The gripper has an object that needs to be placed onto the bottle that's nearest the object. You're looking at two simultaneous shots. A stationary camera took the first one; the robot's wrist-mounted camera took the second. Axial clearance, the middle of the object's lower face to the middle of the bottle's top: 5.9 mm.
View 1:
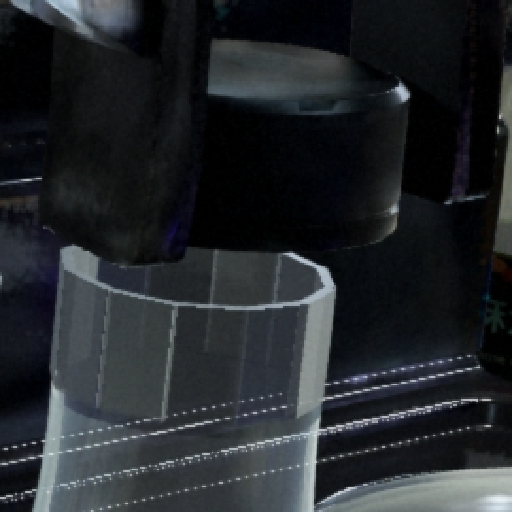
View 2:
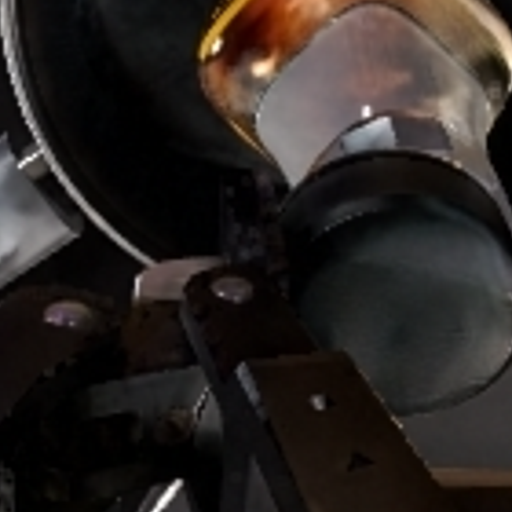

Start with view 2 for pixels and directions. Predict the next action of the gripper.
Move the object 4 mm right and 2 mm farther from the camera. Then slide it straight on.
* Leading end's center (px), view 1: (232, 221)
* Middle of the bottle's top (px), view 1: (198, 269)
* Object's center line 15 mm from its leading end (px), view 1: (243, 103)
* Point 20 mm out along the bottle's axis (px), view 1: (214, 112)
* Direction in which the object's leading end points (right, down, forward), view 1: [-0.07, 0.95, 0.29]
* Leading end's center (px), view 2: (389, 256)
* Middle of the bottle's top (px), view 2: (412, 242)
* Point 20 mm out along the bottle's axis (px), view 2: (429, 302)
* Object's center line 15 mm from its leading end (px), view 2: (400, 302)
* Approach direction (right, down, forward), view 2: [0.02, -0.42, 0.91]
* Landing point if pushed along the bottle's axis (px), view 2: (385, 240)
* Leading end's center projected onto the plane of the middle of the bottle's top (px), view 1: (228, 266)
